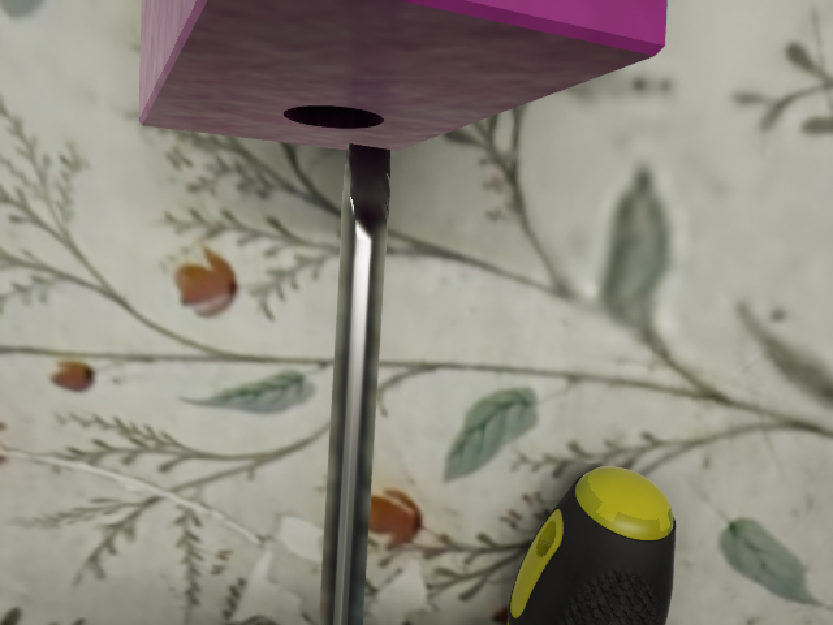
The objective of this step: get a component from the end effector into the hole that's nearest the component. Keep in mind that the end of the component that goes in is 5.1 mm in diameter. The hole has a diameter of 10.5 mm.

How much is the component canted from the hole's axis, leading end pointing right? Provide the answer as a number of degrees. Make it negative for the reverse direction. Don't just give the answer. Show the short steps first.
Leading end at (369, 146)
30 mm back along its center line: (352, 429)
If it were straight, that would be at (359, 429)
The difference has a component of 6.6 px left
At about 9.4 px/mm, that's 6.6 / 9.4 = 0.7 mm
Its back end leans asin(0.7 / 30) = 1° that way, so its leading end points right
Final answer: 1
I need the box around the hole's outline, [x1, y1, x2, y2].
[283, 105, 383, 128]
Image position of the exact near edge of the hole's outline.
(333, 105)
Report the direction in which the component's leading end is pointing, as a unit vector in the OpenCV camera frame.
[0.06, -1.00, -0.02]
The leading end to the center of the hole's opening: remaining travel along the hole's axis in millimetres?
2.7 mm
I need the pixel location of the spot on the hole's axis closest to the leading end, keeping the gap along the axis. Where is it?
(333, 144)
